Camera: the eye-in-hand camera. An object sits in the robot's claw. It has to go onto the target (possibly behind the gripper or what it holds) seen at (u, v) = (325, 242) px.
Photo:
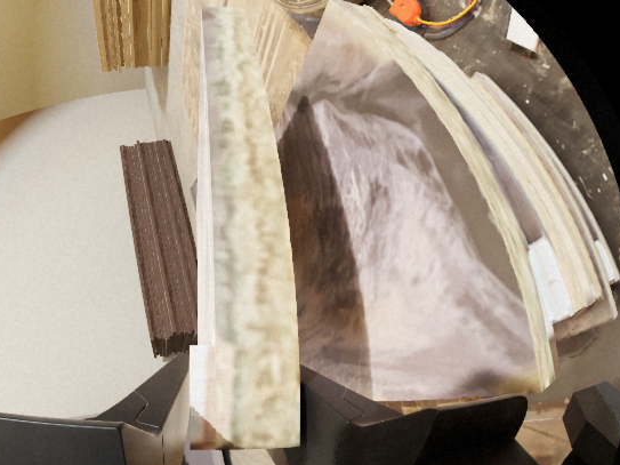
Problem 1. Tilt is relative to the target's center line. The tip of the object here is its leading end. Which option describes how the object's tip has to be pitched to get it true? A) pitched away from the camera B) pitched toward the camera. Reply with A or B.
A
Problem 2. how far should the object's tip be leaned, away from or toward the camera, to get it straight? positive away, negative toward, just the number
+9°
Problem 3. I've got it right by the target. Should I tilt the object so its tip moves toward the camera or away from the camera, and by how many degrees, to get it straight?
Tip away from the camera, 9°
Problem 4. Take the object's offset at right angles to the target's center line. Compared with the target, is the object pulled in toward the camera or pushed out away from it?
Pushed out
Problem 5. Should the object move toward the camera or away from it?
toward
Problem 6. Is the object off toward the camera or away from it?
away
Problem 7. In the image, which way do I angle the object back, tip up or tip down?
Tip up
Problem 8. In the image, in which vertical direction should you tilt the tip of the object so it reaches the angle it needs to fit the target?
Up
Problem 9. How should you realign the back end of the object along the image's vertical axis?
Tilt it down
